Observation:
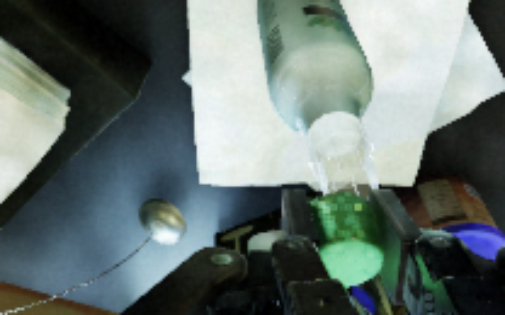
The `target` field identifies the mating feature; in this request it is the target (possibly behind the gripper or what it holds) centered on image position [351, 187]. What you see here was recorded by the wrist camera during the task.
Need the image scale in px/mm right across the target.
2.8
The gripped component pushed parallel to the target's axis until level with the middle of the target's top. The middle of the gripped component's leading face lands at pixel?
(328, 188)
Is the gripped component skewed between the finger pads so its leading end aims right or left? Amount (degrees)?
1° left
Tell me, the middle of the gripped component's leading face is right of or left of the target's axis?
Left
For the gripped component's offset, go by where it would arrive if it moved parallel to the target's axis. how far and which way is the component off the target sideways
8.0 mm left
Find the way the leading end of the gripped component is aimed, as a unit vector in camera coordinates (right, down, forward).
[-0.06, -0.66, 0.75]
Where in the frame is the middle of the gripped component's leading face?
(335, 218)
